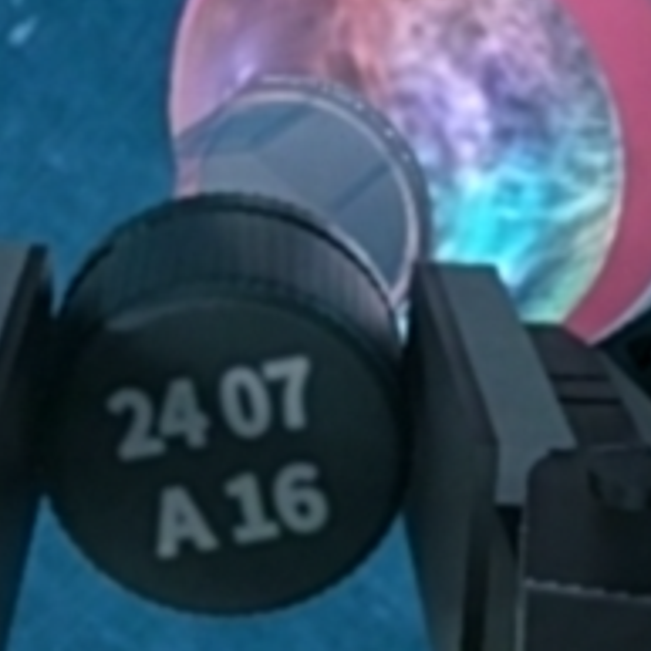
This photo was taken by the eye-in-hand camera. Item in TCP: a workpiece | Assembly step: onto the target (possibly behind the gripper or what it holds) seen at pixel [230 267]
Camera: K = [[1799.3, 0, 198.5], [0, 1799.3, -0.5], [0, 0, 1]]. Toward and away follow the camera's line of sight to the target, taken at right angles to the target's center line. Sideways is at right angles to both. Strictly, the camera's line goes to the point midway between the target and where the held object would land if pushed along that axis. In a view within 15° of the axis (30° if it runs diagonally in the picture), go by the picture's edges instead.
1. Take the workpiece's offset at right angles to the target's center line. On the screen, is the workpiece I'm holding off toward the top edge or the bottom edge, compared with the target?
bottom
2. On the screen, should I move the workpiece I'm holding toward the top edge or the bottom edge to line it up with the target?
top
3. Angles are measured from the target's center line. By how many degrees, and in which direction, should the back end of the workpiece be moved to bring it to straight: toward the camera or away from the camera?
18.8°, away from the camera
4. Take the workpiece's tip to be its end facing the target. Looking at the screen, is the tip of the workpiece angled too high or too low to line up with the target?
Too high
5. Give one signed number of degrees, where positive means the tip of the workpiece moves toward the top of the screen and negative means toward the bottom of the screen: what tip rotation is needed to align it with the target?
-18.4
